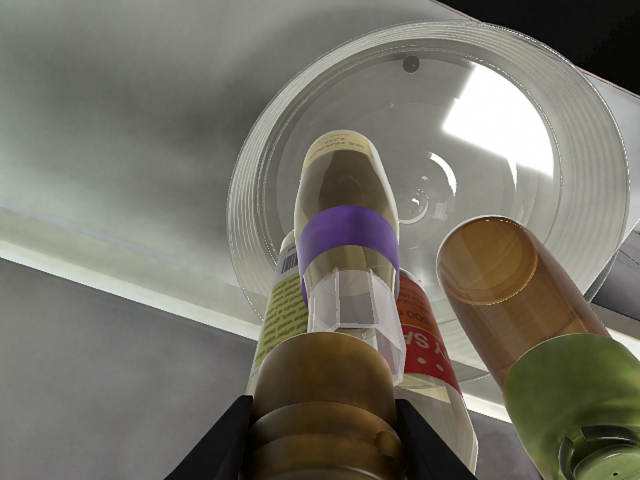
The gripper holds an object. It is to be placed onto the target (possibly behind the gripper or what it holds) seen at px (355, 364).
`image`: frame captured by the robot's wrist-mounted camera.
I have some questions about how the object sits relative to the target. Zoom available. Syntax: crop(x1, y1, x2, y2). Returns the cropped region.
crop(200, 220, 460, 480)
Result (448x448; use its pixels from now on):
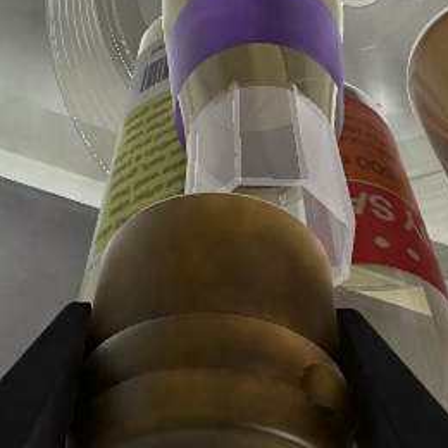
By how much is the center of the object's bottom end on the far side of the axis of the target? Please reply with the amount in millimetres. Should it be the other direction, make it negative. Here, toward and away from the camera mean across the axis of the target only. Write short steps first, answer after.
Leading end at [215, 274], target at [267, 248]
Gap along the axis ≈ 6.7 mm
Pushed straight on, it lands at [216, 244]
Its miss has a component of 5.0 px to the near side
Scale that way ≈ 5.06 px/mm
Offset = 5.0 / 5.06 = 1.0 mm
Answer: -1.0
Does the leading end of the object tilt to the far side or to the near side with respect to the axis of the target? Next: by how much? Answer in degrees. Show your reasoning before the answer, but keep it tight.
If it were straight, the object would be seen about 42° from end-on
It's seen about 49° from end-on
Its tail end leans 49 - 42 = 7° to the far side, so its leading end points to the near side
Answer: near side, 7°
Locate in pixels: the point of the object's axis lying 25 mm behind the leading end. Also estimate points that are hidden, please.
[210, 437]
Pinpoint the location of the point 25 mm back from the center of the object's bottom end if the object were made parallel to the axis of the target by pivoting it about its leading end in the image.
[212, 422]
